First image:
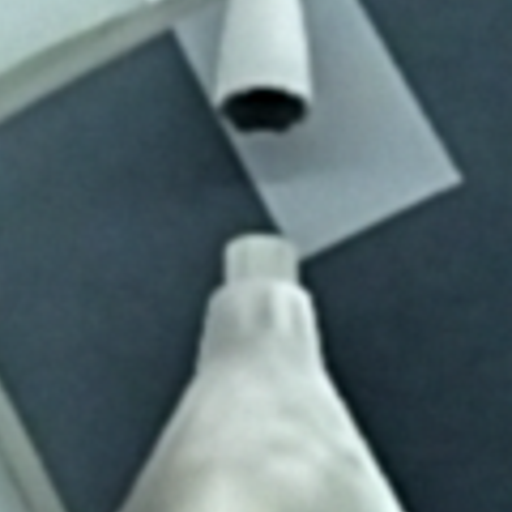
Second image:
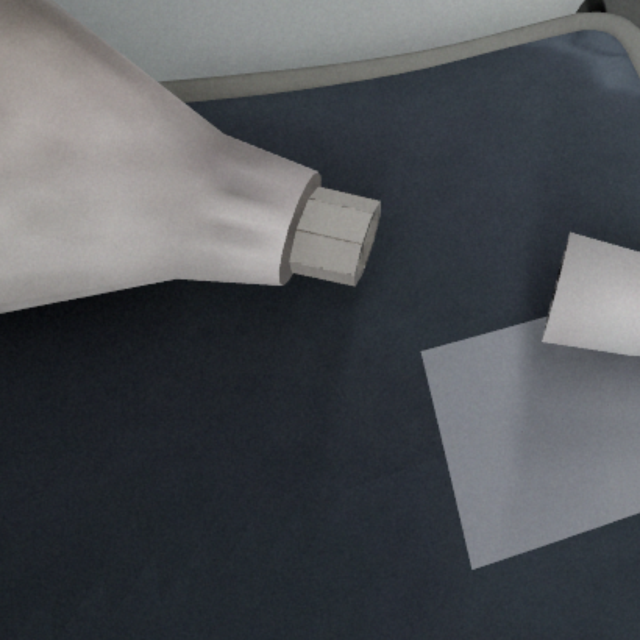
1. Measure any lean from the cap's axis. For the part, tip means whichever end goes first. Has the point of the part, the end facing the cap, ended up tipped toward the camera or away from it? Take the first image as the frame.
Away from it
